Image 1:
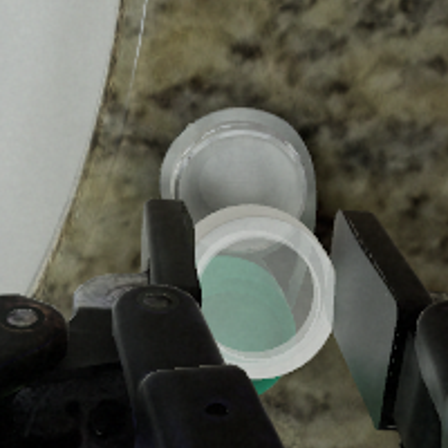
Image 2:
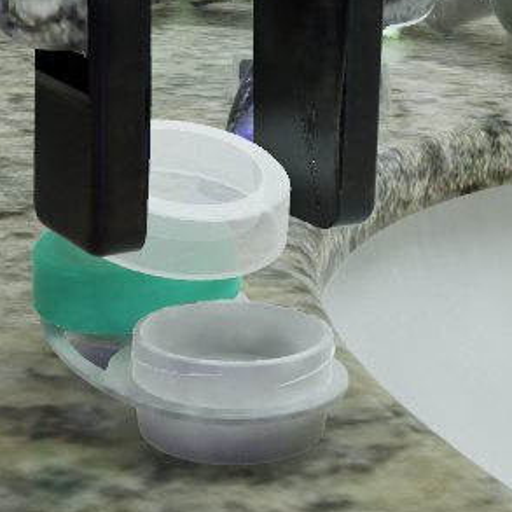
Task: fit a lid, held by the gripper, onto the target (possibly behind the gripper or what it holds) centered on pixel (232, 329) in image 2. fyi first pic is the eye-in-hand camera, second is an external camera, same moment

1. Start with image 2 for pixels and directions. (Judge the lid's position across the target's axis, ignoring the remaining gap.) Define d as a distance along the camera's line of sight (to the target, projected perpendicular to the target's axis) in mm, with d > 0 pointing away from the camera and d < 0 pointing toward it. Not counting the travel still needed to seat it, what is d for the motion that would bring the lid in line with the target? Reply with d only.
-12
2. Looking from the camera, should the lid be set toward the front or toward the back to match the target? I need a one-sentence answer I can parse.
It should be set toward the front.
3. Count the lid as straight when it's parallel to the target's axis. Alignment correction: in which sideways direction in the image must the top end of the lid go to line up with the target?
Left
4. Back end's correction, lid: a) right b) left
b
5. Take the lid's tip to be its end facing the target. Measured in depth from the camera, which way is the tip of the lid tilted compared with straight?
Away from the camera
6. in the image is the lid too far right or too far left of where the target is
too far left
